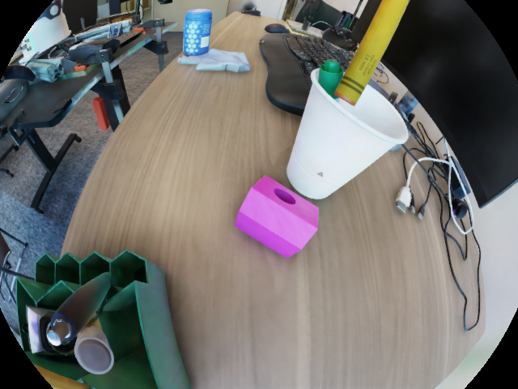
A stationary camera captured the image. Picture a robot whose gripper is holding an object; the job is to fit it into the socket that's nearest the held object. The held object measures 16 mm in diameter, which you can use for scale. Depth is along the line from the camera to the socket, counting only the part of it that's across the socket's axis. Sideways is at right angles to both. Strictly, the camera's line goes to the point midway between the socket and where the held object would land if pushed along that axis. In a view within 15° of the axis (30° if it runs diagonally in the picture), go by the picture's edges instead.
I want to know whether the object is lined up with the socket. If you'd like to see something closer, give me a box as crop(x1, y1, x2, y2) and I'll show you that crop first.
crop(140, 0, 410, 270)
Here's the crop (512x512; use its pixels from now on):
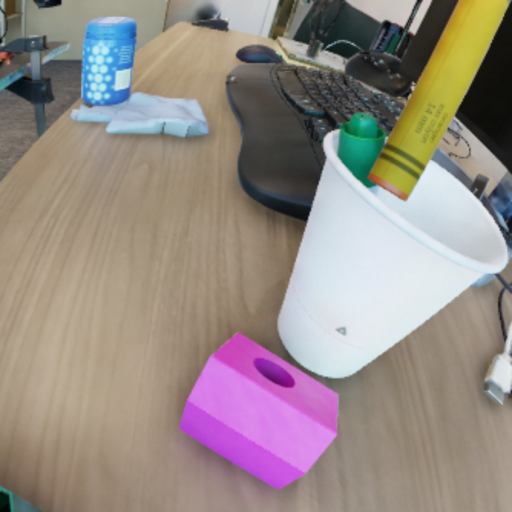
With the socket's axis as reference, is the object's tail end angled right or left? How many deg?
0°
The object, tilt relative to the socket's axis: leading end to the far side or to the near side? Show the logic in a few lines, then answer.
If it were straight, the object would be seen about 102° from end-on
It's seen about 91° from end-on
Its tail end leans 102 - 91 = 11° to the near side, so its leading end points to the far side
So: Far side
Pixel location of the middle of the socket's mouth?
(274, 372)
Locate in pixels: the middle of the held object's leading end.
(386, 190)
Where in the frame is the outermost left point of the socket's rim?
(253, 359)
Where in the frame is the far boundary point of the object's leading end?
(386, 190)
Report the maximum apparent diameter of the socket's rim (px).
49
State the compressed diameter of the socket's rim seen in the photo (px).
18
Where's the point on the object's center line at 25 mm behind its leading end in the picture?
(418, 131)
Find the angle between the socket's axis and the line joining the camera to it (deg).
69
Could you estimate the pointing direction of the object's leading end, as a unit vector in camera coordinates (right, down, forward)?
[-0.37, 0.72, 0.58]
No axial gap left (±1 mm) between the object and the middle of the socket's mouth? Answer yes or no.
No
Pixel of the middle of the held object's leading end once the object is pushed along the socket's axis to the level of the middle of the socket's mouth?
(275, 376)
